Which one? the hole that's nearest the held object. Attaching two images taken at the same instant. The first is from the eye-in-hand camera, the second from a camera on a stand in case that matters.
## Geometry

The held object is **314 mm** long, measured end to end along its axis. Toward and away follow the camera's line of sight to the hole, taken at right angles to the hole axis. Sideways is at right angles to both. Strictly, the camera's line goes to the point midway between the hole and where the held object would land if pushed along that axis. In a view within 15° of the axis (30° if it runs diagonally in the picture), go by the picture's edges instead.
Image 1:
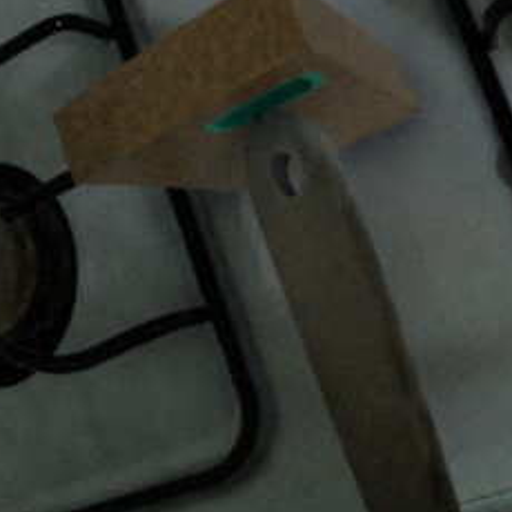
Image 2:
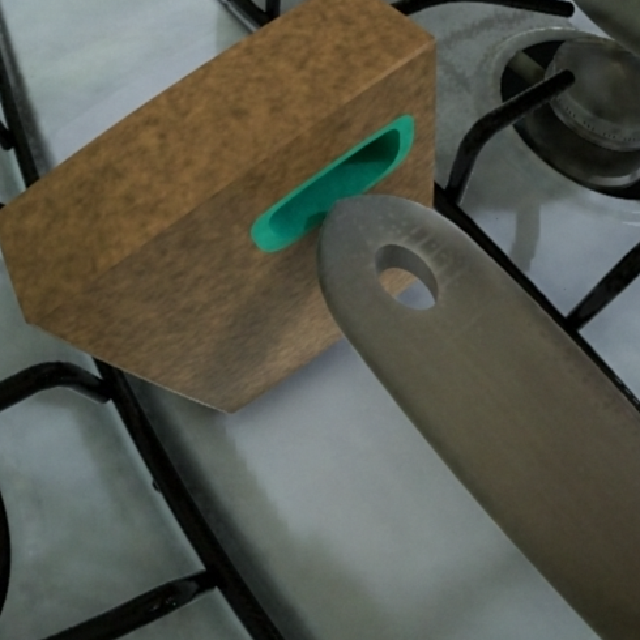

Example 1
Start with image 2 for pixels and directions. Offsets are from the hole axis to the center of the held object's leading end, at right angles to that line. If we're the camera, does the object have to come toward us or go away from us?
toward us
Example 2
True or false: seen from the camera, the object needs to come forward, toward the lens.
True
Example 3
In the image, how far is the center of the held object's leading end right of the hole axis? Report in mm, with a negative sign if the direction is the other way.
-2
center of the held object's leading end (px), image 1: (270, 114)
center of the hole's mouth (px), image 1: (264, 104)
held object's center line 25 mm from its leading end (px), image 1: (306, 209)
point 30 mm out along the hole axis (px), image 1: (309, 221)
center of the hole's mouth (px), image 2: (338, 186)
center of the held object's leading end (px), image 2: (340, 212)
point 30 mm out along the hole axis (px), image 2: (473, 335)
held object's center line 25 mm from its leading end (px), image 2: (445, 330)
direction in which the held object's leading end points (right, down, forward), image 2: [-0.56, -0.64, 0.53]
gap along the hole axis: 1 mm
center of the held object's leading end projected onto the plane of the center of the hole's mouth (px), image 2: (335, 206)
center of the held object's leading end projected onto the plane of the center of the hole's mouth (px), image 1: (268, 109)
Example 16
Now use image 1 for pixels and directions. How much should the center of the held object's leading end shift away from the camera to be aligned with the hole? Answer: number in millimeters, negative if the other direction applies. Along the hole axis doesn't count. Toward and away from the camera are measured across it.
-5
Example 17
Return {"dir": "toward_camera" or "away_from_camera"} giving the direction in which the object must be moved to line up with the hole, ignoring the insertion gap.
{"dir": "toward_camera"}
